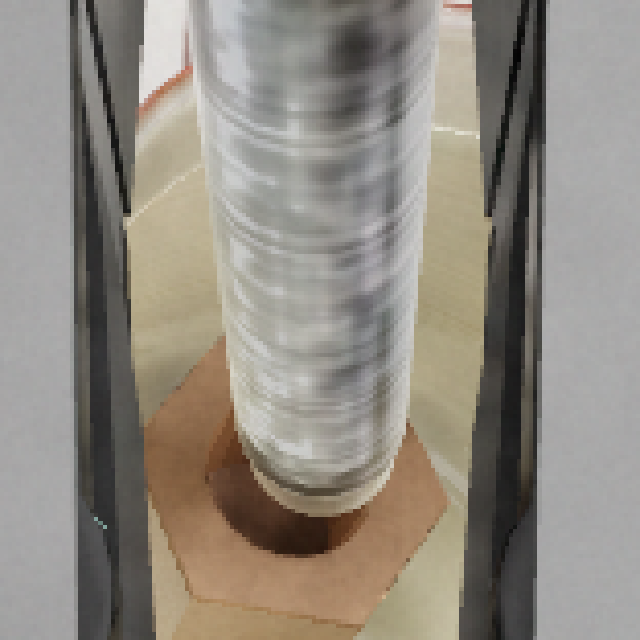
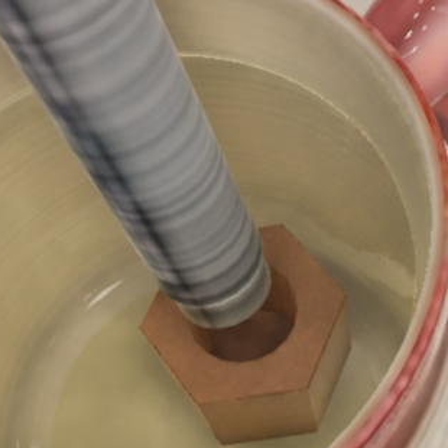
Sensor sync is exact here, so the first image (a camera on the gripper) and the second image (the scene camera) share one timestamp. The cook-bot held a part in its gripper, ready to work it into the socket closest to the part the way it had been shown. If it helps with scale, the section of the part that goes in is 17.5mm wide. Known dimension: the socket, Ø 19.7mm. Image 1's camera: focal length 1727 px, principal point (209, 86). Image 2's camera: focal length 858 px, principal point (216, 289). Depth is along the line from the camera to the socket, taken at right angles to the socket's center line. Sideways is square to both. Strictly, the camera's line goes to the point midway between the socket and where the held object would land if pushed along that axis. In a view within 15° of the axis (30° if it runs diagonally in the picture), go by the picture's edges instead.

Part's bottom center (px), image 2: (227, 293)
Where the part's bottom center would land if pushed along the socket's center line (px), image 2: (237, 320)
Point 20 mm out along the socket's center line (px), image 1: (332, 401)
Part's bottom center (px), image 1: (321, 450)
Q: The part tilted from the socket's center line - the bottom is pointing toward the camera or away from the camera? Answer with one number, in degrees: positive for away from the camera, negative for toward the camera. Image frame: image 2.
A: -12
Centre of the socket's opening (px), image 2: (241, 310)
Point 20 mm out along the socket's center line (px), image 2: (223, 258)
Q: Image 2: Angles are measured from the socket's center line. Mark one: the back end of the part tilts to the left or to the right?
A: left
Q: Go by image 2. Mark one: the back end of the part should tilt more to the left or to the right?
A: right
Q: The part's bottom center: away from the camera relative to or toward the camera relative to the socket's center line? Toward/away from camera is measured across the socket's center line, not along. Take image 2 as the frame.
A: Toward
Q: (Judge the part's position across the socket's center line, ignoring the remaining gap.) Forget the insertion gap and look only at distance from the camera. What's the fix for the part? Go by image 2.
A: Move it away from the camera.
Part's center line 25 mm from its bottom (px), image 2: (174, 196)
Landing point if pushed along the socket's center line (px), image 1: (299, 487)
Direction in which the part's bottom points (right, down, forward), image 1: [0.06, 0.56, 0.83]
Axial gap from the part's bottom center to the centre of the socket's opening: 11.1 mm
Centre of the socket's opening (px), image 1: (291, 471)
